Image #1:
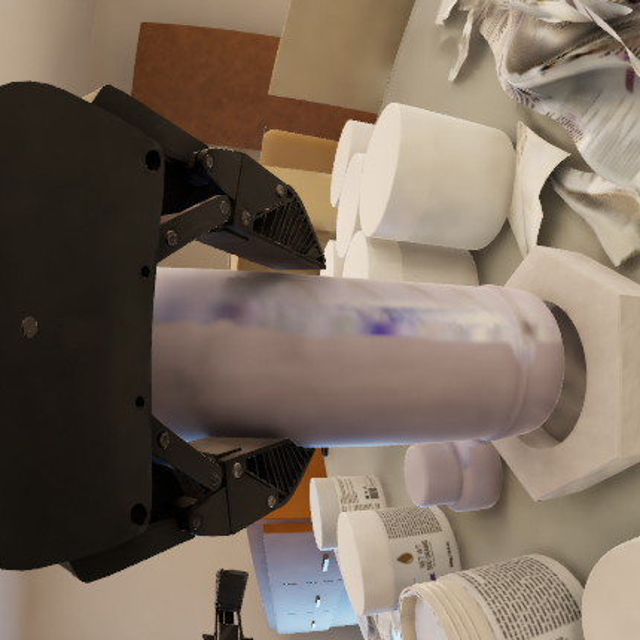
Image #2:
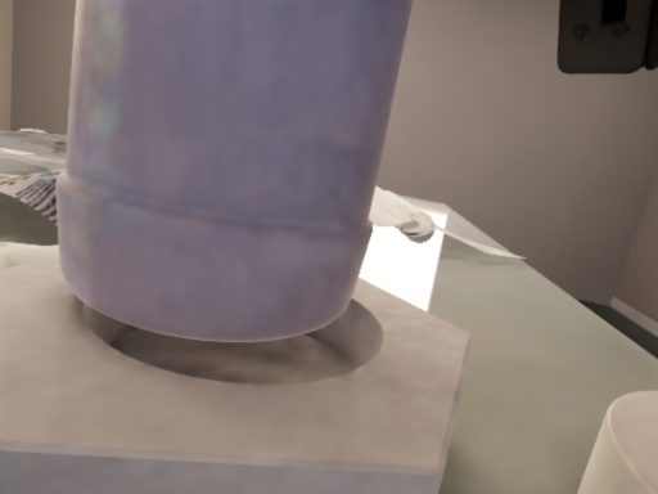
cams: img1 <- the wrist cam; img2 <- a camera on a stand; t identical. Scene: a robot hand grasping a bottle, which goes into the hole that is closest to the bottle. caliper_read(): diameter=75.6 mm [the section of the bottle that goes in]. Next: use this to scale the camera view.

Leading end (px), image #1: [523, 362]
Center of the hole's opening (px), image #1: [535, 374]
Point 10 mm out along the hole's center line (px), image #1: [519, 375]
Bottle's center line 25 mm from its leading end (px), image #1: [481, 362]
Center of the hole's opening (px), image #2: [244, 306]
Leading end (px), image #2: [216, 287]
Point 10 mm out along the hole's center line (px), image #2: [249, 271]
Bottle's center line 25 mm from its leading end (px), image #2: [228, 197]
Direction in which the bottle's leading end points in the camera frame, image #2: [-0.19, 0.96, 0.22]
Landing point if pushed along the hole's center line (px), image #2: [214, 299]
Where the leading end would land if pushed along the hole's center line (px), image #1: [529, 362]

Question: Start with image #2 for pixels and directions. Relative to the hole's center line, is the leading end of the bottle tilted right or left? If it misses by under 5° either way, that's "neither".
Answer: neither

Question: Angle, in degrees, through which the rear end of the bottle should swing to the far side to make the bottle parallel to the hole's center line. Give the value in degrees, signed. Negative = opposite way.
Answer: 0

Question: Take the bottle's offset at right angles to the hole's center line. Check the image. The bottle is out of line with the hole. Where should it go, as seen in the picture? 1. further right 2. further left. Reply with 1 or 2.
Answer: 1

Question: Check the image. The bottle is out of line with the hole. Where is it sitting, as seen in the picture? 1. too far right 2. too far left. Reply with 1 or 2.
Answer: 2

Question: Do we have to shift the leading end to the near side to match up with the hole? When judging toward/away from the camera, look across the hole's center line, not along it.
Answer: Yes

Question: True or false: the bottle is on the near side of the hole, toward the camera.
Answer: False
